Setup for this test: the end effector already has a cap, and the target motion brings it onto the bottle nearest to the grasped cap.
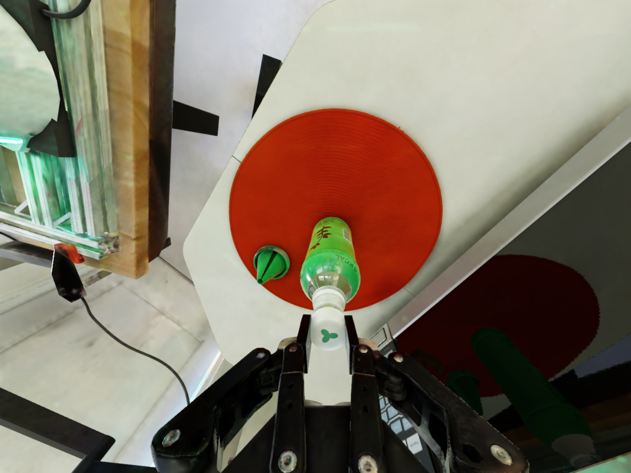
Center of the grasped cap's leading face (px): (328, 321)
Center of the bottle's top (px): (328, 314)
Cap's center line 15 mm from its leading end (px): (328, 334)
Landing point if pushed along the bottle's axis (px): (328, 317)
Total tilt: 6°
